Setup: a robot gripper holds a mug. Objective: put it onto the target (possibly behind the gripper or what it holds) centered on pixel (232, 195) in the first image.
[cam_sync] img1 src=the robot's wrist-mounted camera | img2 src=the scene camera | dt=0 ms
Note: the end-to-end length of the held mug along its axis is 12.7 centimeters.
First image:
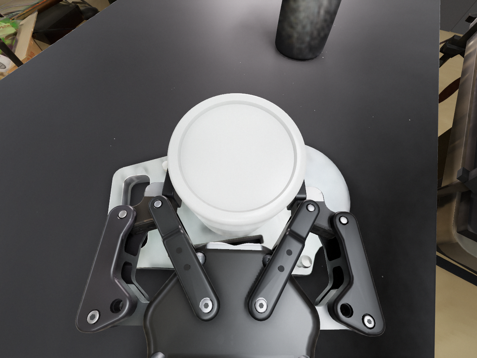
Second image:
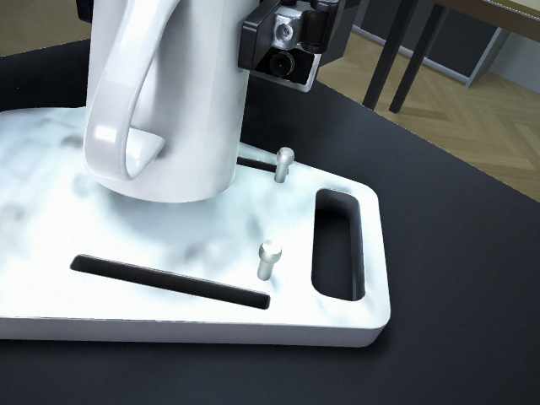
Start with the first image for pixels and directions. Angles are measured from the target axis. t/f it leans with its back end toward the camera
true

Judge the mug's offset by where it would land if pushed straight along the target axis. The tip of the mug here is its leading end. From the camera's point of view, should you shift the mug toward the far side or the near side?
The far side

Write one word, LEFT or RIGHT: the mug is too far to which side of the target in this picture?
RIGHT
